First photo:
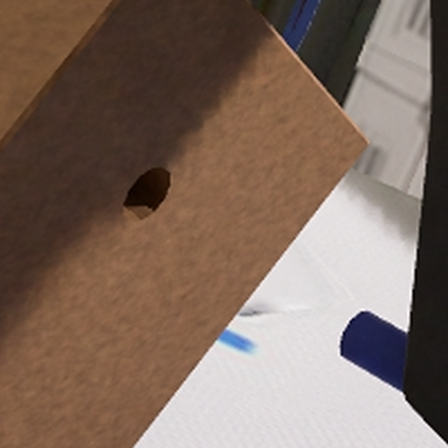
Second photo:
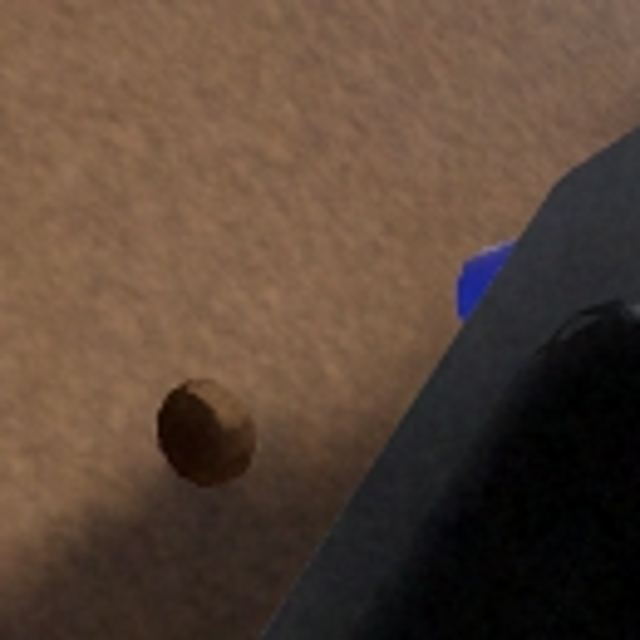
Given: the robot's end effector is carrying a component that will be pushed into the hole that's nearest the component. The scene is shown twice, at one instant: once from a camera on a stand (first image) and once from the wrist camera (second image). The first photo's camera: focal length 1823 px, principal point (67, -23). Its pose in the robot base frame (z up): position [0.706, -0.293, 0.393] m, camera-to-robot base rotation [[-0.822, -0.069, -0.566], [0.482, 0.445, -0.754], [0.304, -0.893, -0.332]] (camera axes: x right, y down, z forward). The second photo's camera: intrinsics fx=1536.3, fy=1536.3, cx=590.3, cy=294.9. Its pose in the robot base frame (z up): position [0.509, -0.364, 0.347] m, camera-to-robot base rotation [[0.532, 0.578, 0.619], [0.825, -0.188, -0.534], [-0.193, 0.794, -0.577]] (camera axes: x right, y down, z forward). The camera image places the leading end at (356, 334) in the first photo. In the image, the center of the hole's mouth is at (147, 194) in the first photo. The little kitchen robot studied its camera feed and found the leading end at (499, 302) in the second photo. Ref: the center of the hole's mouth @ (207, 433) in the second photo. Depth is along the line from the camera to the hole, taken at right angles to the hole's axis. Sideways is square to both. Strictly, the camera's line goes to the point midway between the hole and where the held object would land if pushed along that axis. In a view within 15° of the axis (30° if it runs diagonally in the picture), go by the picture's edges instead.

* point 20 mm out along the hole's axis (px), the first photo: (261, 283)
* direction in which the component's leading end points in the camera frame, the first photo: [-0.68, -0.32, 0.66]
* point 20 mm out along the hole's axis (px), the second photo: (378, 354)
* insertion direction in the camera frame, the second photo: [-0.69, 0.30, 0.65]
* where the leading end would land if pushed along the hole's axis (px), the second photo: (186, 446)
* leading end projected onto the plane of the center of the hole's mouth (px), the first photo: (157, 181)

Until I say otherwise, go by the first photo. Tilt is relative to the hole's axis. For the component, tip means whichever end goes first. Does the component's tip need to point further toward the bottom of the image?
No

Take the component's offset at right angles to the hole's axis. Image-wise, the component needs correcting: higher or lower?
Lower

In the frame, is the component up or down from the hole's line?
It's up from the line in the frame.

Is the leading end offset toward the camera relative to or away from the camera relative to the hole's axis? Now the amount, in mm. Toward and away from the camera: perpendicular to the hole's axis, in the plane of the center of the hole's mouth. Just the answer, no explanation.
0.1 mm away
